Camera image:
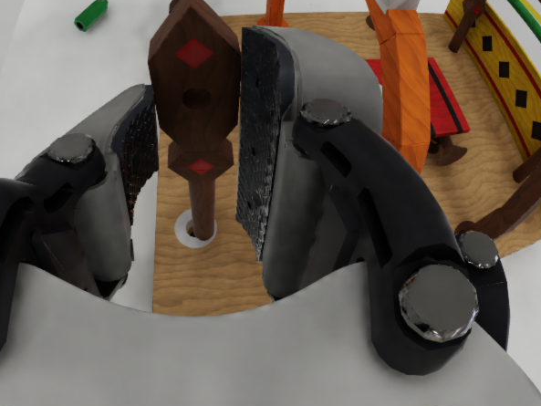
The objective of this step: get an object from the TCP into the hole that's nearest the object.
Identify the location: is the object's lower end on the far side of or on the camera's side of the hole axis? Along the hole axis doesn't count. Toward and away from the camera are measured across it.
camera's side
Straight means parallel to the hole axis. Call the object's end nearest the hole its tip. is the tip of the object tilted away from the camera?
no
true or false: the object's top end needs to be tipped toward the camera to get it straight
true
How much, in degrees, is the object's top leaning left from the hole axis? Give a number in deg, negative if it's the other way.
-2
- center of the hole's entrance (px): [195, 227]
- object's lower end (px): [203, 233]
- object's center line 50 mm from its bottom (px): [202, 188]
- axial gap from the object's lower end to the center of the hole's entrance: 7 mm
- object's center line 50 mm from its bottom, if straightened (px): [199, 200]
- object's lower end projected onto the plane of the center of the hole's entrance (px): [204, 237]
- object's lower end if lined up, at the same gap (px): [194, 224]
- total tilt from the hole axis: 6 degrees
